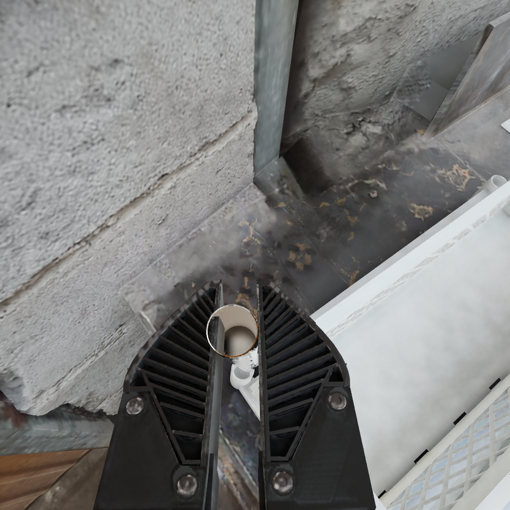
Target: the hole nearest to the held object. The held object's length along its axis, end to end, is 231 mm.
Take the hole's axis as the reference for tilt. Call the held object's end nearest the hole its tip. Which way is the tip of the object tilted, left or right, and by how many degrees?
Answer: Right, 4 degrees
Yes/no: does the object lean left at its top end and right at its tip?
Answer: yes
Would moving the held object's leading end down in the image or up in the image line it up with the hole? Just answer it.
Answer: down
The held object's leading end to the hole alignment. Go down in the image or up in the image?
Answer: down
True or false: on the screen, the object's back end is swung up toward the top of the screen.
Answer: False
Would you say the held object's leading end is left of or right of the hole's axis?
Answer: right
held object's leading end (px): (247, 362)
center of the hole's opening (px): (242, 369)
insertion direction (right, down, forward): [-0.08, 0.45, 0.89]
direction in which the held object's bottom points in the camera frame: [0.00, 0.31, 0.95]
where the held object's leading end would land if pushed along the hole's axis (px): (247, 363)
